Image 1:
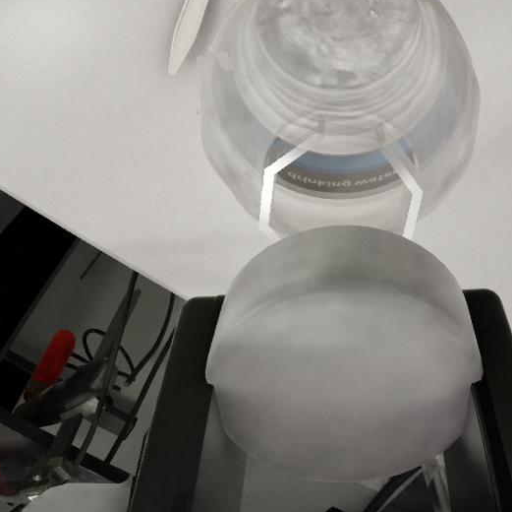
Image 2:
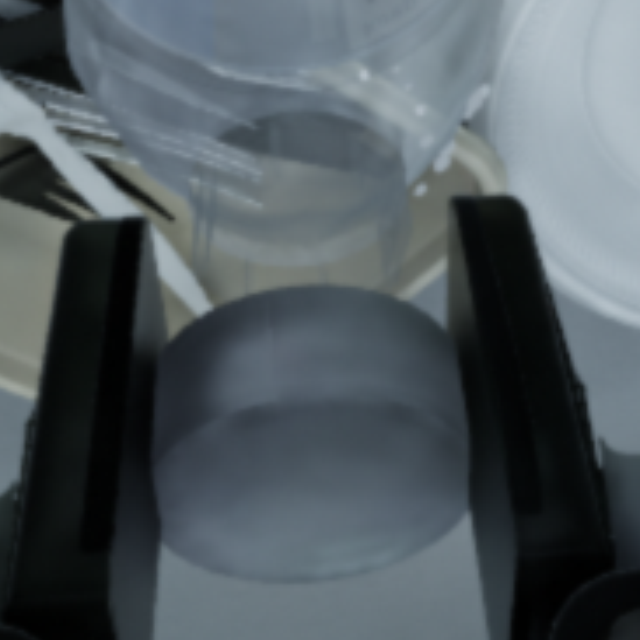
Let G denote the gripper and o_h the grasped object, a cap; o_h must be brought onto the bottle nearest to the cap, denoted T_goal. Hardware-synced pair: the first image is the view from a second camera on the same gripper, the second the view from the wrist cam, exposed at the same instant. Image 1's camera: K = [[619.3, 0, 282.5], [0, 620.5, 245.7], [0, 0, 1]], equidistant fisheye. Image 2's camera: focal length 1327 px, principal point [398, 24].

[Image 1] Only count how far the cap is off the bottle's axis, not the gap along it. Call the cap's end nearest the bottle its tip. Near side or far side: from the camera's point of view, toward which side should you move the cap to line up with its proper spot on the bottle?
Near side
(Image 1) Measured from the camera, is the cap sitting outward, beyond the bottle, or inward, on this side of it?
Outward
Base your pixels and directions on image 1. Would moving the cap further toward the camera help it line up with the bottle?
Yes
